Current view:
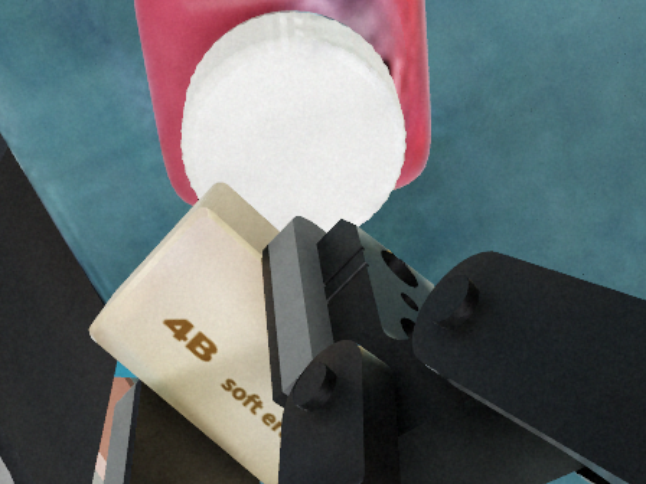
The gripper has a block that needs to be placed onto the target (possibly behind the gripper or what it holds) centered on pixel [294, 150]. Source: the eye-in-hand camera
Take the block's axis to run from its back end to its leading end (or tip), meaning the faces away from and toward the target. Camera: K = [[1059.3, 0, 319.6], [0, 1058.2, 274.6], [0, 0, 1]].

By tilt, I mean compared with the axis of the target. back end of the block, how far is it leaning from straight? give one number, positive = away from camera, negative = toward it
-8°

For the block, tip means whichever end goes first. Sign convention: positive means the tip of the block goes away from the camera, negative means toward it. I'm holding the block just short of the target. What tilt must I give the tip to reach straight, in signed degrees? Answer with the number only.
-8

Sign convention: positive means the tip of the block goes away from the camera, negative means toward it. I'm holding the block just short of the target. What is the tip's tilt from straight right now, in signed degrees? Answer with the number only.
8

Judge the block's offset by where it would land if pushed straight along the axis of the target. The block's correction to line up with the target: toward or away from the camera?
Toward

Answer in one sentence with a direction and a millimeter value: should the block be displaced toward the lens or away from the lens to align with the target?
It should be displaced 14.5 mm toward the lens.

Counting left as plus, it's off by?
5.2 mm

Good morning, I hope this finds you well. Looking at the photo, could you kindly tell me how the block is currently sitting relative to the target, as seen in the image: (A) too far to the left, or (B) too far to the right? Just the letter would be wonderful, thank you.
A

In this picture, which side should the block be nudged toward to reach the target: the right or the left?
It should be nudged toward the right.

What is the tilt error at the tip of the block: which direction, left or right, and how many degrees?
Right, 9°

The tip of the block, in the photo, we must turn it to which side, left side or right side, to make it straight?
left

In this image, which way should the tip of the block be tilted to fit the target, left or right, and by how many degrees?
Left, 9 degrees
